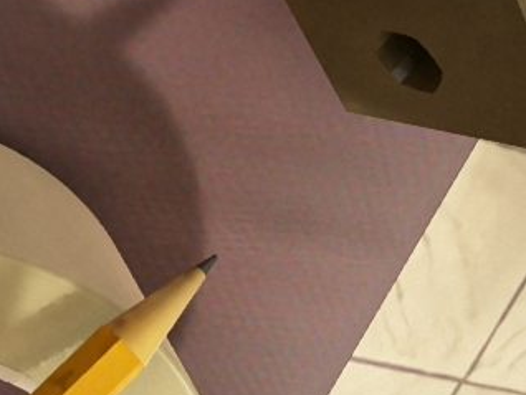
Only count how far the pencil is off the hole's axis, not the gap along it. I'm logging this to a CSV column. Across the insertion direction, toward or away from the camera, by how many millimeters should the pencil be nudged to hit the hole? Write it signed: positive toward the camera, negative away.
4.1

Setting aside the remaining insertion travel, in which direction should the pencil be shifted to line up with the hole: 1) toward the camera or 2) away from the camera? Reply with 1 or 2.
1
